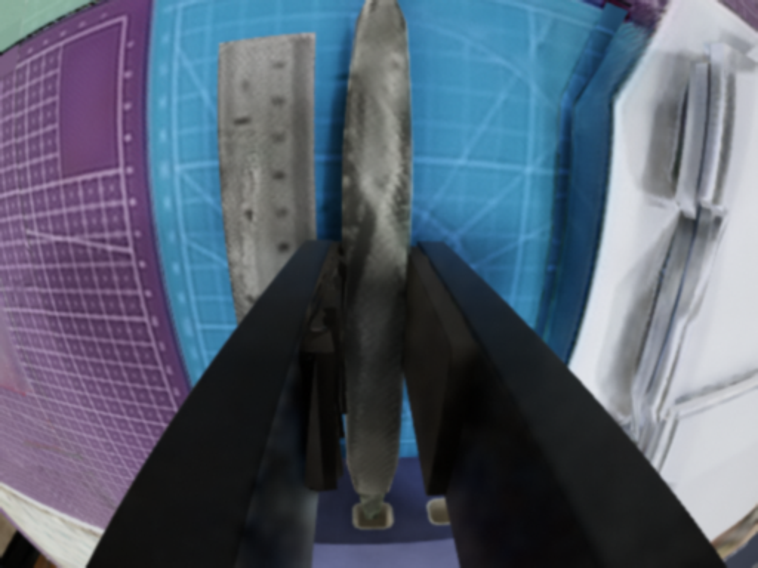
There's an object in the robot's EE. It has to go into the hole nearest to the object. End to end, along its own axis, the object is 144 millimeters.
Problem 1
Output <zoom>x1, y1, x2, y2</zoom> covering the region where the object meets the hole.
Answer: <zoom>300, 408, 460, 568</zoom>
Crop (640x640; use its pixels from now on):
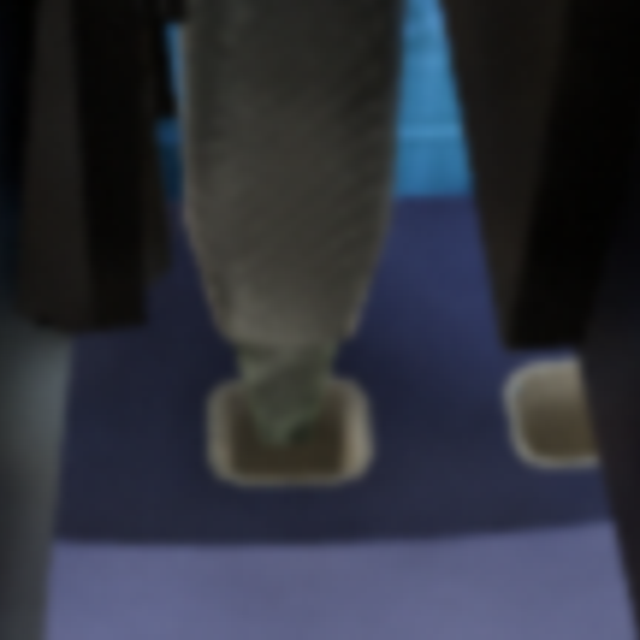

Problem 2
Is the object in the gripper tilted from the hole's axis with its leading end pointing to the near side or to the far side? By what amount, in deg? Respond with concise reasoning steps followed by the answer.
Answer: If it were straight, the object would be seen about 30° from end-on
It's seen about 37° from end-on
Its back end leans 37 - 30 = 7° to the far side, so its leading end points to the near side
Final answer: Near side, 7°

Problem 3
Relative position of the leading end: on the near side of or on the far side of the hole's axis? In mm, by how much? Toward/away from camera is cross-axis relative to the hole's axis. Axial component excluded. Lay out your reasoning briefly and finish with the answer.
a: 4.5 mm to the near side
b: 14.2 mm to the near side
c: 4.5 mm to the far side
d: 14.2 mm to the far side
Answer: Leading end at (284,442), hole at (288,429)
Gap along the axis ≈ 5.4 mm
Pushed straight in, it lands at (285,472)
Its miss has a component of 43.2 px to the near side
Scale that way ≈ 9.59 px/mm
Offset = 43.2 / 9.59 = 4.5 mm
Final answer: a
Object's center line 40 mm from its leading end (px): (288,72)
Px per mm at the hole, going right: 11.8
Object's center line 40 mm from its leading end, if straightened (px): (284,124)
